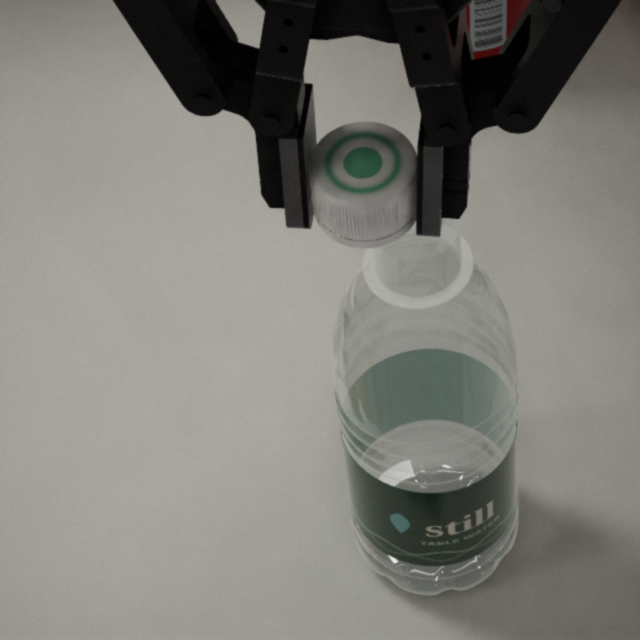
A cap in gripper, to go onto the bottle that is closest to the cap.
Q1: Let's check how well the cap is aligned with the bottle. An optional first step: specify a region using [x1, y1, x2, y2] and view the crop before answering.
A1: [230, 90, 550, 410]
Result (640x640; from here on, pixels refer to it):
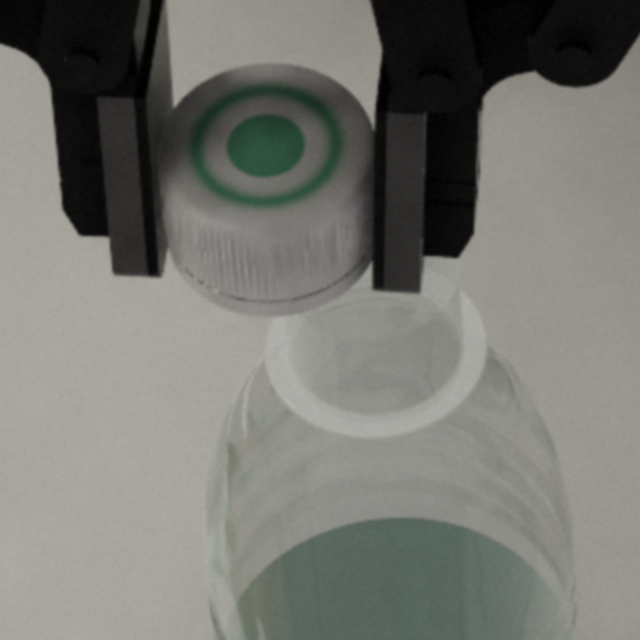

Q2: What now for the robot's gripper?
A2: Shift the cap 13.2 mm to the right and 3.2 mm toward the viewer. Then guide it straight on.

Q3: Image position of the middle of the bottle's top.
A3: (370, 269)

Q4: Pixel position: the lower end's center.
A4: (273, 230)

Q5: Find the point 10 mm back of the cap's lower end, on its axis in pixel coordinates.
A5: (270, 187)

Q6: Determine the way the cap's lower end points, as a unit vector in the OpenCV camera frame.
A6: [0.07, 0.55, 0.83]

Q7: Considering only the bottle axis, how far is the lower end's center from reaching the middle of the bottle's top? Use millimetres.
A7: 6.3 mm

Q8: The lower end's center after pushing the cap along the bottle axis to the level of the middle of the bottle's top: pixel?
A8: (276, 258)

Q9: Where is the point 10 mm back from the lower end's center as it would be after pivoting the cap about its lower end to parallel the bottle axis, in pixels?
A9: (269, 186)

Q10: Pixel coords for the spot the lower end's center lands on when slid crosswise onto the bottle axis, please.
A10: (369, 241)
